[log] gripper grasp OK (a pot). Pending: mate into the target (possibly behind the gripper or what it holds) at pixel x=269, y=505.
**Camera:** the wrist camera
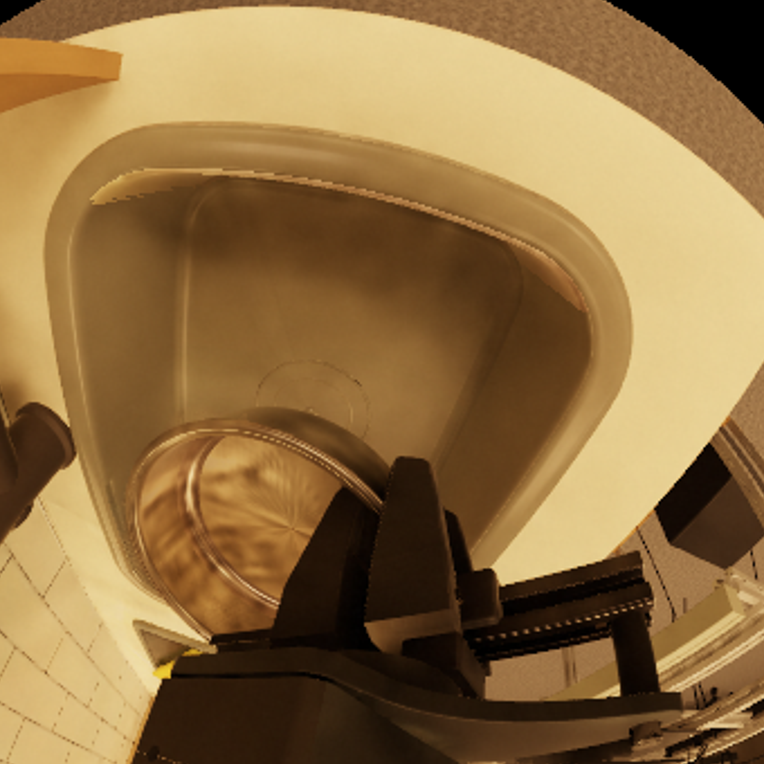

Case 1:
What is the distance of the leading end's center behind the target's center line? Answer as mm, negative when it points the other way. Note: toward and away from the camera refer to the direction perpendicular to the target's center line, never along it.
-6.6
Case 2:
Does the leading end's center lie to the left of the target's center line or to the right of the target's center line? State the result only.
Right
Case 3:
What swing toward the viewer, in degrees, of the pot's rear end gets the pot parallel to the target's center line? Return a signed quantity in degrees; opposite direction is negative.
-8.4
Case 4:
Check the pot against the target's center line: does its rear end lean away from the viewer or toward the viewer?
Toward
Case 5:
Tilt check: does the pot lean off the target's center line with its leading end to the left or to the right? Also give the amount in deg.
Right, 11.9°
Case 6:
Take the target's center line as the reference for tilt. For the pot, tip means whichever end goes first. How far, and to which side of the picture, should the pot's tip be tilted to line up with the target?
11.9° to the left
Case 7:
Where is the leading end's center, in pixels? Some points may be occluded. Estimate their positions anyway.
x=293, y=526
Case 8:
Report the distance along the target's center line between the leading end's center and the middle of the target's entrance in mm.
11.2 mm
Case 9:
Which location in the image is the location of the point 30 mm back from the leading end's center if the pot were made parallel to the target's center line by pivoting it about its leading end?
x=269, y=599
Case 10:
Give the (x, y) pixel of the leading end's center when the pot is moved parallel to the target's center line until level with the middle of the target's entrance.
x=300, y=504
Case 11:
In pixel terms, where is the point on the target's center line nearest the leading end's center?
x=260, y=527
